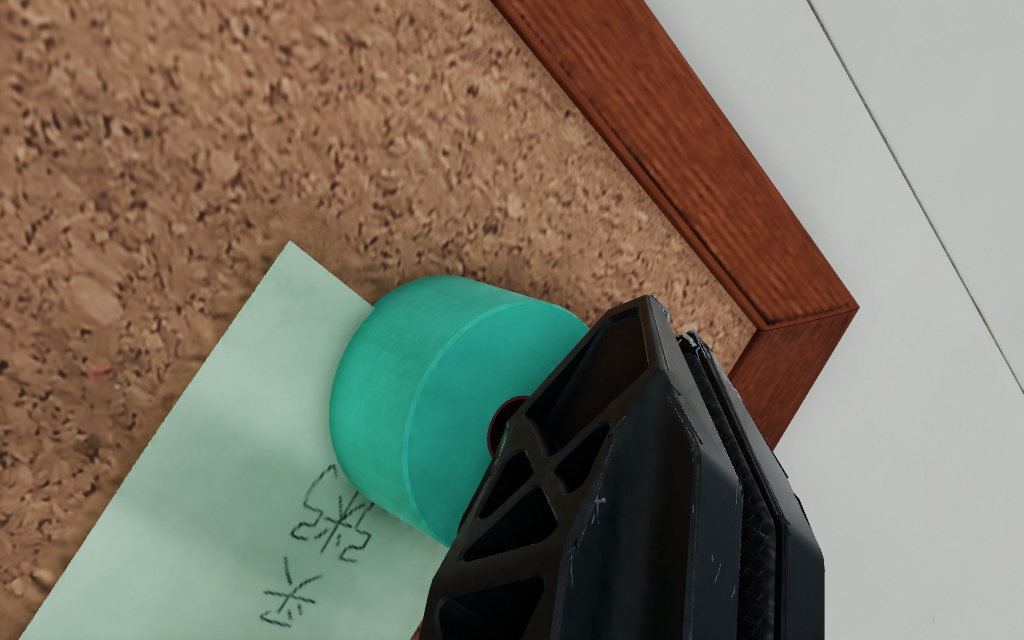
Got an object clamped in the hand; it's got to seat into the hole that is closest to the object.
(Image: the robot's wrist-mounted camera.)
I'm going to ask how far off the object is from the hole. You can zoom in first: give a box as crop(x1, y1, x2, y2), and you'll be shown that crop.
crop(350, 130, 730, 510)
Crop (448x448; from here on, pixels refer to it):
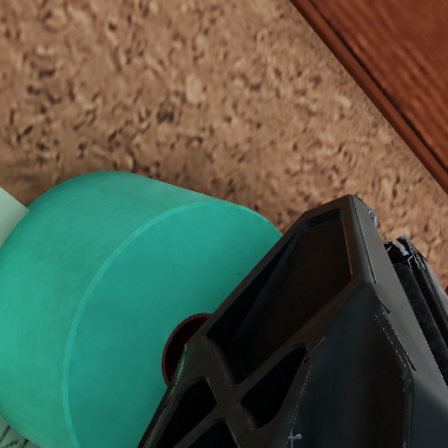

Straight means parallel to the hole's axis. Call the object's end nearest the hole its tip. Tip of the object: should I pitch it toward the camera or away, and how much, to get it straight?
Toward, 10°

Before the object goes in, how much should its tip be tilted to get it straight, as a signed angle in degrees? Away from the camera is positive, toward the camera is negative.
-10°
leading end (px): (236, 272)
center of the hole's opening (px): (196, 355)
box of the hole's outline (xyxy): [165, 317, 227, 393]
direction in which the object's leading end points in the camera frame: [-0.48, -0.15, 0.86]
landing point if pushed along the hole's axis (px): (216, 265)
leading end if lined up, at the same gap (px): (216, 364)
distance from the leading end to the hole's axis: 10 mm
